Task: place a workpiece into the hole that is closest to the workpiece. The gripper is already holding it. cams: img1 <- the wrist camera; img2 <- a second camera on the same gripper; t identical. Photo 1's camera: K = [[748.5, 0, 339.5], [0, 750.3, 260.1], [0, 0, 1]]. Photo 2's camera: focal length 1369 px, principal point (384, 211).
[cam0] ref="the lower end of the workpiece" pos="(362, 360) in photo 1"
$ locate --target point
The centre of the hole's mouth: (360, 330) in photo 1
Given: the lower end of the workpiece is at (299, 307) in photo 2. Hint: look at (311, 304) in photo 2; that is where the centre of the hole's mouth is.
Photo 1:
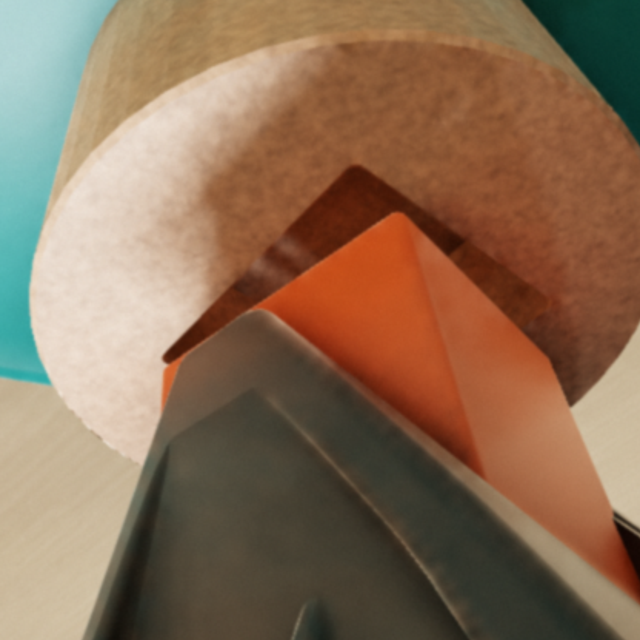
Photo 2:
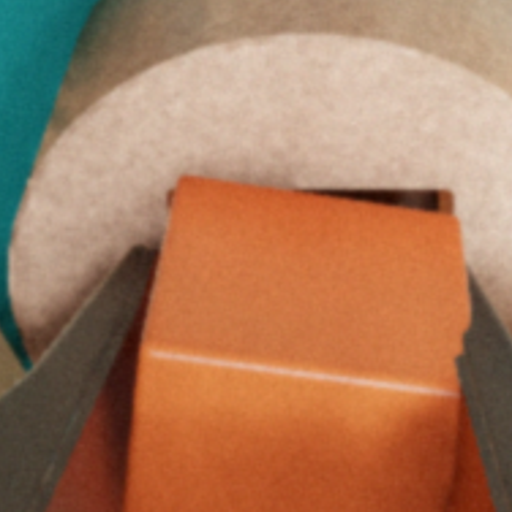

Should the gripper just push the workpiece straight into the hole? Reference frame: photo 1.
No. Twist the workpiece 9 deg counterclockwise, as seen from its tail end. Move the workpiece 2.0 mm closer to the camera. Then guide it straight in.
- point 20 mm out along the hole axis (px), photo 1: (397, 496)
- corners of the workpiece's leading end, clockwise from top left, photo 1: (158, 366), (398, 203), (549, 356), (338, 471)
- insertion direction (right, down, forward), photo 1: [-0.14, -0.64, 0.75]
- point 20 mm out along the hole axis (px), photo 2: (308, 429)
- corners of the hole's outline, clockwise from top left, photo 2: (165, 188), (455, 189), (441, 407), (182, 407)
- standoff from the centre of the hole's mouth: 2.5 mm
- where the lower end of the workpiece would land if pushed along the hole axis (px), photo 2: (299, 293)
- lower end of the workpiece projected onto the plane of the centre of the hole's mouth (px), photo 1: (359, 343)
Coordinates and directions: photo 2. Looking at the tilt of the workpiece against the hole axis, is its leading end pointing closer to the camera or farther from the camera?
farther
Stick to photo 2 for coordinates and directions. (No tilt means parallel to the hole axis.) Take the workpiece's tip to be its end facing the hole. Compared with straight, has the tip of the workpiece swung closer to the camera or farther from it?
farther
